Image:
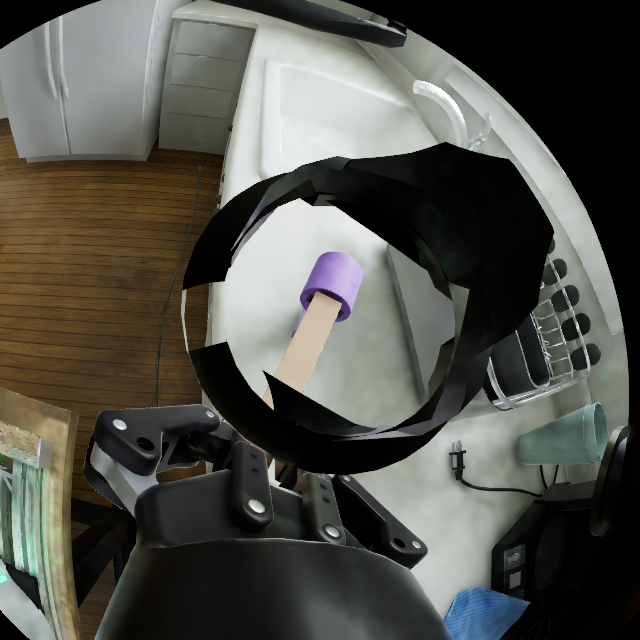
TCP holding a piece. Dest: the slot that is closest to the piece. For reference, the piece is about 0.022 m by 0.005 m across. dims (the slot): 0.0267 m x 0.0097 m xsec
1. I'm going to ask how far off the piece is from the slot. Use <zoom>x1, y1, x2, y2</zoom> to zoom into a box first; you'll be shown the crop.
<zoom>240, 260, 400, 420</zoom>
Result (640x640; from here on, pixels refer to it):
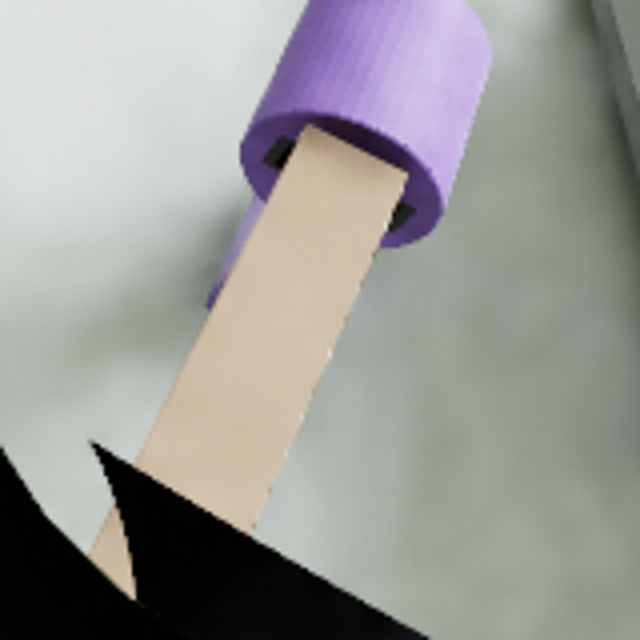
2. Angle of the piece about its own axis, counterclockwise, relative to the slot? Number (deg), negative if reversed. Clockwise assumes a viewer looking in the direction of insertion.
9
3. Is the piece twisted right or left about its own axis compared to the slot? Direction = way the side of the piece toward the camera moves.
left
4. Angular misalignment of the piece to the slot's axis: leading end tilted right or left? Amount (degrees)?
3° right
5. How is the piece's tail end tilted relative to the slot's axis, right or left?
left
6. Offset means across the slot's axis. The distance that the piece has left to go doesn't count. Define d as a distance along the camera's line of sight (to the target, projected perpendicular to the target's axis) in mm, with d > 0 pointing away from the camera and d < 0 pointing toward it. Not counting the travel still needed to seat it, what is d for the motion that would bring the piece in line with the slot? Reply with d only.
14.3
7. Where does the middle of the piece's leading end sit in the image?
[354, 155]
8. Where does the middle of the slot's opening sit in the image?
[338, 185]
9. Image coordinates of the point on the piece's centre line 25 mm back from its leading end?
[307, 255]
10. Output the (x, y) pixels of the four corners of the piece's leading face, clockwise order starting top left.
[306, 123], [409, 173], [401, 186], [300, 137]
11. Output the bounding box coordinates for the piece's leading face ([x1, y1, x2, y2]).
[300, 123, 409, 186]
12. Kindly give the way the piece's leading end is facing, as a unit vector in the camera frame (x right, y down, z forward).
[0.36, -0.77, 0.53]
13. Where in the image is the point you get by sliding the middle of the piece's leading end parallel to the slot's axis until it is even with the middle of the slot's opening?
[357, 148]
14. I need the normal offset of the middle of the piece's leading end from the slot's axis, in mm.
14.3
